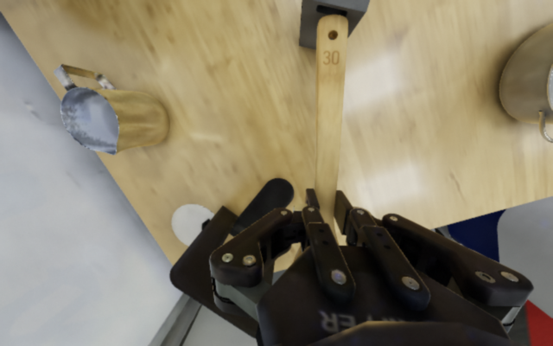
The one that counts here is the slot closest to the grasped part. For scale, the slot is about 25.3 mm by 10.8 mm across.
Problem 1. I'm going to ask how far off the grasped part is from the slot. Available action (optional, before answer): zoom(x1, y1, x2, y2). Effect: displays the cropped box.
zoom(270, 0, 400, 130)
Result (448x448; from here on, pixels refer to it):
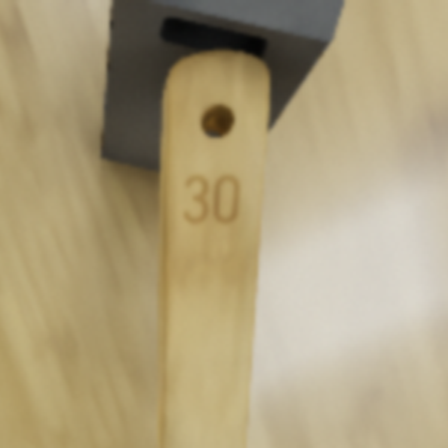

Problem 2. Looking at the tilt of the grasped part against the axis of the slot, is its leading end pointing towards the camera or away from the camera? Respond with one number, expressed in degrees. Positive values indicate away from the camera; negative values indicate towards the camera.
12

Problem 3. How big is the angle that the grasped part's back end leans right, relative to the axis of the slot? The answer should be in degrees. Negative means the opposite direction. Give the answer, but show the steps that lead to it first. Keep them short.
Leading end at [216, 60]
50 mm back along its center line: [206, 273]
If it were straight, that would be at [157, 282]
The difference has a component of 43.0 px right
At about 3.89 px/mm, that's 43.0 / 3.89 = 11.1 mm
Its back end leans asin(11.1 / 50) = 13° that way, so its leading end points left
Answer: 13

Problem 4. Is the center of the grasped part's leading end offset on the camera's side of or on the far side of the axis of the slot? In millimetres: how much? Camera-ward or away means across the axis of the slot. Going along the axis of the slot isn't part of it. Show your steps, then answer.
Leading end at [216, 60], slot at [212, 39]
Gap along the axis ≈ 2.3 mm
Pushed straight in, it lands at [219, 49]
Its miss has a component of 7.7 px away from the camera
Scale that way ≈ 2.34 px/mm
Offset = 7.7 / 2.34 = 3.3 mm
Answer: Far side, 3.3 mm

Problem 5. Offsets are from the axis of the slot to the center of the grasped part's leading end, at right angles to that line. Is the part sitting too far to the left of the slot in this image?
No

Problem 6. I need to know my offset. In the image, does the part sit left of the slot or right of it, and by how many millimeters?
Right of it, 2.1 mm
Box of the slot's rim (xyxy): [158, 14, 270, 63]
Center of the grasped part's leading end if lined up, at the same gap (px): [209, 51]
